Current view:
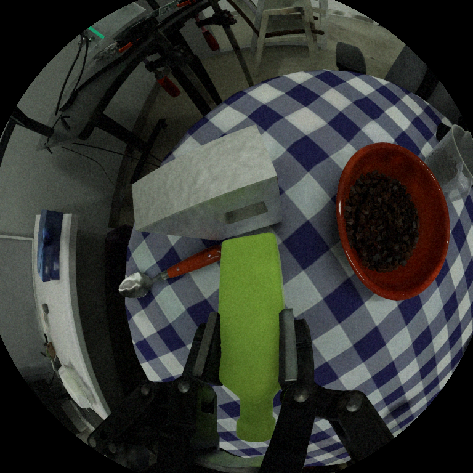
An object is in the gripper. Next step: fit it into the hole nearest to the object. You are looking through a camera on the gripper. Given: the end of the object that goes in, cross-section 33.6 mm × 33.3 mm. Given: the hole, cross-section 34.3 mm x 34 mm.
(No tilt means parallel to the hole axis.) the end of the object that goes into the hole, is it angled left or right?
right
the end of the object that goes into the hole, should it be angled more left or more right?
left
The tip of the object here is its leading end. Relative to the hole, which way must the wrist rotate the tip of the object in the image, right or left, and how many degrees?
Left, 11 degrees
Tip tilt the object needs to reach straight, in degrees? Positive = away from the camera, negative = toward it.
-28°
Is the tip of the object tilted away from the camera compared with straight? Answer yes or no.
yes
